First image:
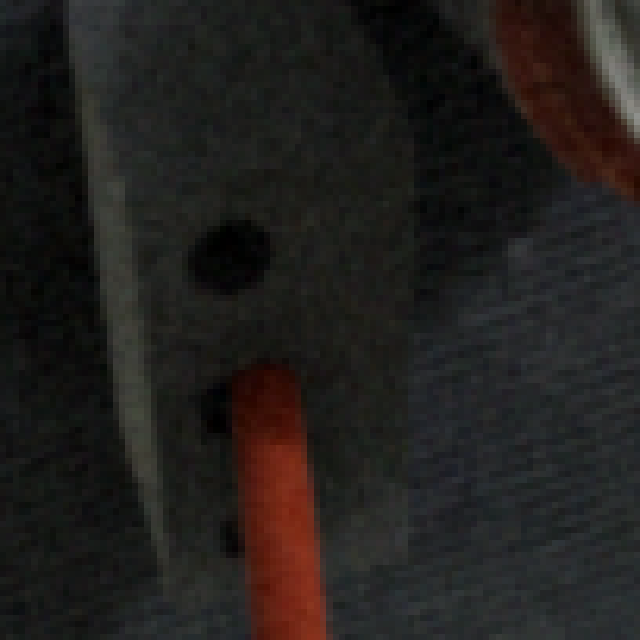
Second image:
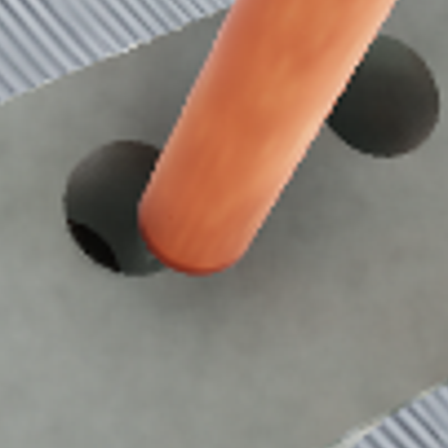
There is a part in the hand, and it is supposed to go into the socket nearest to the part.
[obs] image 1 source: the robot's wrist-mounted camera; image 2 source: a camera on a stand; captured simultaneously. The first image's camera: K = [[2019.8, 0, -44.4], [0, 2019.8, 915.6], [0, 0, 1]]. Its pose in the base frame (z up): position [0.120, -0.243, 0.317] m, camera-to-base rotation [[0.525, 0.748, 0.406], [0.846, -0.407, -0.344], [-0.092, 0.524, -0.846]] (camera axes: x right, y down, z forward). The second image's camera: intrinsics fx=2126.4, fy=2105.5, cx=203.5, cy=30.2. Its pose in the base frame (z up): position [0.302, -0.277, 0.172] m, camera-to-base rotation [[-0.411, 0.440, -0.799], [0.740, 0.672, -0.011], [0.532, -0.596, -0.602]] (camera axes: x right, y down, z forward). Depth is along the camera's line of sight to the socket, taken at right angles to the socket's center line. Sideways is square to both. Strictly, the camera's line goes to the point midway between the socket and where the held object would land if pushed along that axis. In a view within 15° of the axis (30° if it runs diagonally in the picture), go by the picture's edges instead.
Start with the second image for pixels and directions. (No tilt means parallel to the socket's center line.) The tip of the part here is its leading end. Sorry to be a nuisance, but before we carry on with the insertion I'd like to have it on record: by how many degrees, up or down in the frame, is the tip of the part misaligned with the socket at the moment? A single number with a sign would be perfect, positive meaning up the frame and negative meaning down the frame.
-8°
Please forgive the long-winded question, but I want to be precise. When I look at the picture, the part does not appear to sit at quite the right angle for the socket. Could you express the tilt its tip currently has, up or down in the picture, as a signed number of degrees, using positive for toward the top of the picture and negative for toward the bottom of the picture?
-8°
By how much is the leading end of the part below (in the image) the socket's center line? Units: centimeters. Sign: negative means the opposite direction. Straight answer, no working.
0.11
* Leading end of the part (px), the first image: [264, 384]
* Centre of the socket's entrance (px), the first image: [239, 406]
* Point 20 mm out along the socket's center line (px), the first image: [278, 516]
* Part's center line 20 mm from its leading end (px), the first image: [275, 501]
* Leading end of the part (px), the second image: [192, 225]
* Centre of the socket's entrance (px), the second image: [132, 207]
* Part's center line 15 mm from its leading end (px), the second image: [244, 129]
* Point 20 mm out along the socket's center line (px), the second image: [223, 116]
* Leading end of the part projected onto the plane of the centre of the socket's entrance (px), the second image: [189, 228]
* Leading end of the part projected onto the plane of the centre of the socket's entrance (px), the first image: [263, 381]
